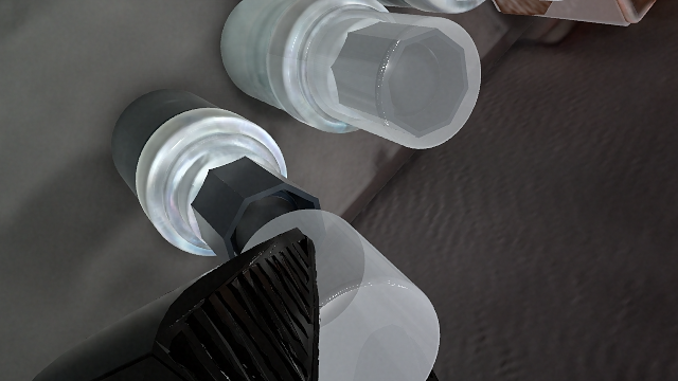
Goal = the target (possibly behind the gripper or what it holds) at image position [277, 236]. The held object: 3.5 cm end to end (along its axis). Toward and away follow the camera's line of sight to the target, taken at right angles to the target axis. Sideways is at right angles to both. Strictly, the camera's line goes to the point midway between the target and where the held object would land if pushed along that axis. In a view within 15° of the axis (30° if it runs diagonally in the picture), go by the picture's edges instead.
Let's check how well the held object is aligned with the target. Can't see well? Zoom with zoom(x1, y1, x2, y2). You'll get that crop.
zoom(210, 110, 480, 380)
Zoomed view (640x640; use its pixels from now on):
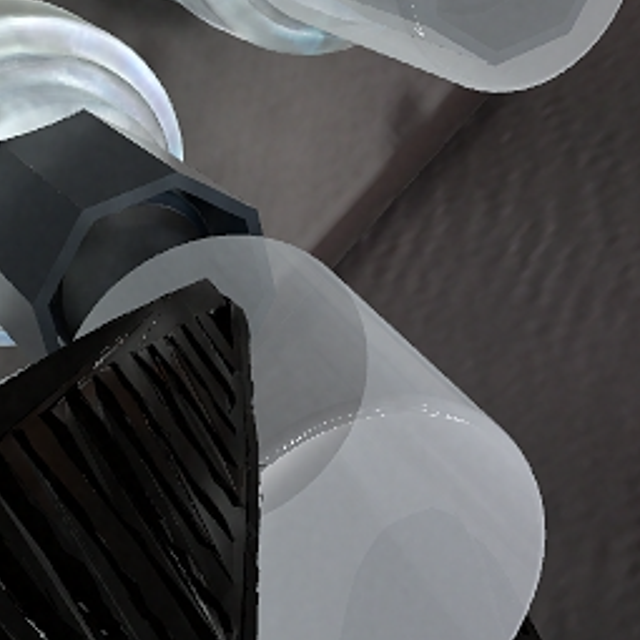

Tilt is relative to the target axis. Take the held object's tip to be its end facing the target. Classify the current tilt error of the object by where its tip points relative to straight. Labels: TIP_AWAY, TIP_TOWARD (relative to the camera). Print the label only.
TIP_AWAY

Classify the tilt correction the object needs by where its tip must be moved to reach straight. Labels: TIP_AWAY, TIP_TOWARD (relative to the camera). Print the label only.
TIP_TOWARD

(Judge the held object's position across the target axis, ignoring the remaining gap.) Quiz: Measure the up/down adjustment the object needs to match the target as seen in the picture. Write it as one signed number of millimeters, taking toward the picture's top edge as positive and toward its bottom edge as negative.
+3 mm

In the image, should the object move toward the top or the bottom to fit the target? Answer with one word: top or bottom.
top

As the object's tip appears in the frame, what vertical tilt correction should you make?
Tip tilted down

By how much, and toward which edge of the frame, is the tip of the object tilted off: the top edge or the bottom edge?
5.8° toward the top edge

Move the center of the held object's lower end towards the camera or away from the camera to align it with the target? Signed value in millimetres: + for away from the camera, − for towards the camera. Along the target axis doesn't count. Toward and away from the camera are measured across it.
-8

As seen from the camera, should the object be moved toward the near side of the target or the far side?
near

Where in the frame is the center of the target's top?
[160, 300]

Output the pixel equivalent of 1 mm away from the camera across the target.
8.7

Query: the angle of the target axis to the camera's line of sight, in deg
32.9°

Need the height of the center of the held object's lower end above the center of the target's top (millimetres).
6 mm

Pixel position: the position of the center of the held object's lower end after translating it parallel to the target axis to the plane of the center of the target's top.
[190, 363]

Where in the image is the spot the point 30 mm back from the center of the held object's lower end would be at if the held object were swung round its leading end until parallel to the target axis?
[387, 542]

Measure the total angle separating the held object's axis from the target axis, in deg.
8.0°
